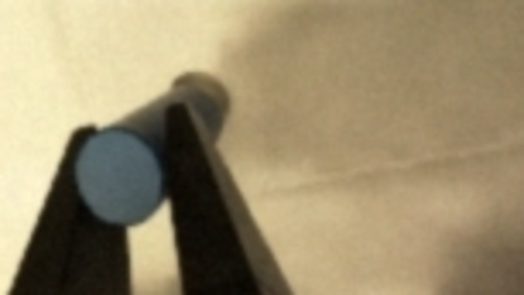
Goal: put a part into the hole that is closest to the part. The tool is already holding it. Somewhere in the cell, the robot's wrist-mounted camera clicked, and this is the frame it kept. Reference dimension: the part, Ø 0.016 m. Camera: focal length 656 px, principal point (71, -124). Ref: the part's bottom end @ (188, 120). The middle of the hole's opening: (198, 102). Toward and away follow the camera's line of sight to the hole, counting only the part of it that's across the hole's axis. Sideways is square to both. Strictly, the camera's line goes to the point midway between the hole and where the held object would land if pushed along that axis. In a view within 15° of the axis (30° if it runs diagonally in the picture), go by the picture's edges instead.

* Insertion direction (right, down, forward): [0.36, 0.00, 0.93]
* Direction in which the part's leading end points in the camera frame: [0.41, 0.14, 0.90]
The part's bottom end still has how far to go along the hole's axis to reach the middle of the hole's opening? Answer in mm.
Unclear from this far: roughly 9 to 29 mm. A closer look would settle it.
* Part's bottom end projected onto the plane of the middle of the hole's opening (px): (204, 92)
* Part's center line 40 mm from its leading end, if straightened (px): (146, 195)
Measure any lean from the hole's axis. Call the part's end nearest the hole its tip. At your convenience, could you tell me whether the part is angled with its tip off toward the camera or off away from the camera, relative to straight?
Away
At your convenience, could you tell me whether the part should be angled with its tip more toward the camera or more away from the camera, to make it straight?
Toward
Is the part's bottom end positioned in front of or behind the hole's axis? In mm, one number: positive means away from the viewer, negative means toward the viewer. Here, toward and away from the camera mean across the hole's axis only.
-3.3
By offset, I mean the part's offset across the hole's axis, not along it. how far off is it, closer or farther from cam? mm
closer, 3.3 mm
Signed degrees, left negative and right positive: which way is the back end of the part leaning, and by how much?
-6°
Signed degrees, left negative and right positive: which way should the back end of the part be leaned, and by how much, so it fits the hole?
+6°
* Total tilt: 8°
